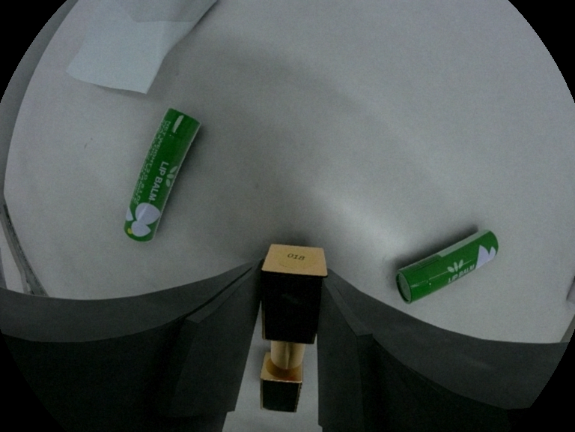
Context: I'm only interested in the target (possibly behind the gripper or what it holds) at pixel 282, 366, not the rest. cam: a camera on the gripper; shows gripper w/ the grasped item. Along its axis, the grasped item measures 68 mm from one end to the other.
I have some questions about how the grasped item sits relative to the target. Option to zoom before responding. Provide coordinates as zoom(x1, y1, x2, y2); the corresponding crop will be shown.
zoom(210, 220, 390, 400)
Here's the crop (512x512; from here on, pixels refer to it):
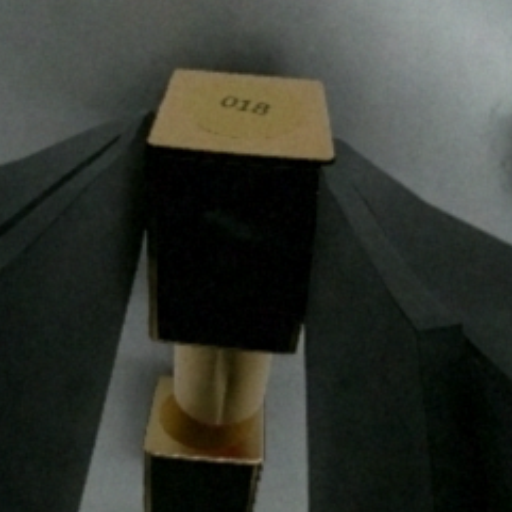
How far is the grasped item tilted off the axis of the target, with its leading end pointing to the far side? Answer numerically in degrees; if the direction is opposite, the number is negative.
9
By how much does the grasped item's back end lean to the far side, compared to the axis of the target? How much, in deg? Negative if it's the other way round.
-9
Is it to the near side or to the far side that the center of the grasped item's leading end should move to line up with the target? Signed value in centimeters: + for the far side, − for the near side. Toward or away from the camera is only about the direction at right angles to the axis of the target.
0.04
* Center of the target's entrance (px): (207, 416)
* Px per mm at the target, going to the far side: 3.4
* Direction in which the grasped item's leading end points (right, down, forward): [-0.06, 0.96, 0.28]
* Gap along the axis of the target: 0.45 cm
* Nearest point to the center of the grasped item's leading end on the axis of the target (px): (208, 401)
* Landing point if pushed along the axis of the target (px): (216, 418)
